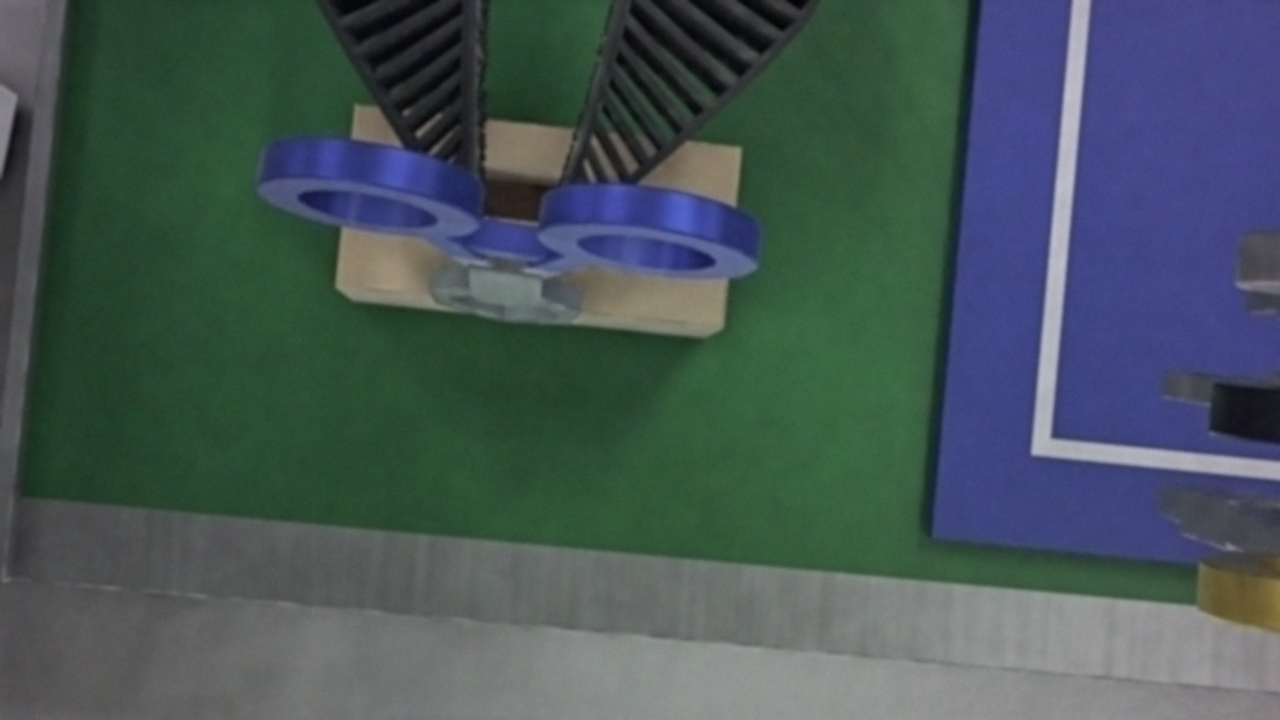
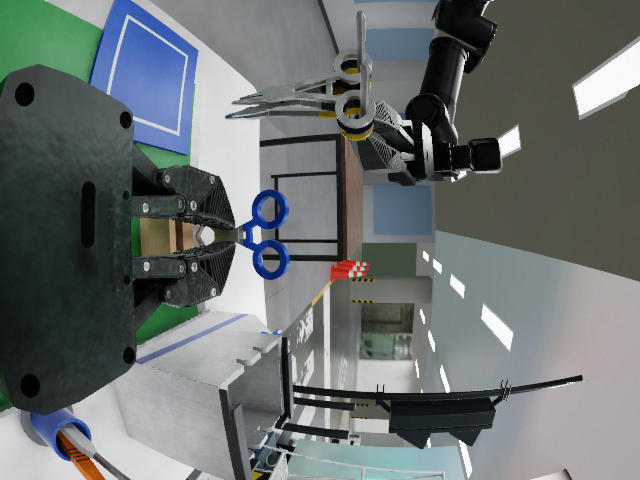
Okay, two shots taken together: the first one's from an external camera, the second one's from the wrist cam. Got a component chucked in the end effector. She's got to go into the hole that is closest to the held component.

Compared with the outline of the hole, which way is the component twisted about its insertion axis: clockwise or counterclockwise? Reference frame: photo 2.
It's twisted clockwise.

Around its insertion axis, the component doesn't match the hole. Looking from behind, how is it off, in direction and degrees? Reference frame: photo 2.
Clockwise by 3°

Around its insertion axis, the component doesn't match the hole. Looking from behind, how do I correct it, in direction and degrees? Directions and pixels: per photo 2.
Counter-clockwise by 3°

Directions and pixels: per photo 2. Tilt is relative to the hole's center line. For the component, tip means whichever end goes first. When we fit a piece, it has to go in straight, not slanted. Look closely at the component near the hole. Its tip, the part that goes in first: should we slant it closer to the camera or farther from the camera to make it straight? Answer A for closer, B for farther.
A

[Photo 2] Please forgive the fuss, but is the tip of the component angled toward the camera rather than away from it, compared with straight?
No

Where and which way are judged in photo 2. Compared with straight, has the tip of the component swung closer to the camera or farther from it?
farther

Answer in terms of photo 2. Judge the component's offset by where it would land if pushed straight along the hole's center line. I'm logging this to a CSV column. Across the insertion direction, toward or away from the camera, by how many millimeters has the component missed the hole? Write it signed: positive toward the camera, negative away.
-18.6

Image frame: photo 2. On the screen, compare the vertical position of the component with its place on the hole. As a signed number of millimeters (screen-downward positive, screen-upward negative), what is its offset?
+2.7 mm

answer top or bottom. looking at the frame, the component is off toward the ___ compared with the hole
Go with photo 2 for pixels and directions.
bottom

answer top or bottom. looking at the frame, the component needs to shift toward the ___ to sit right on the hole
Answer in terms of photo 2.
top
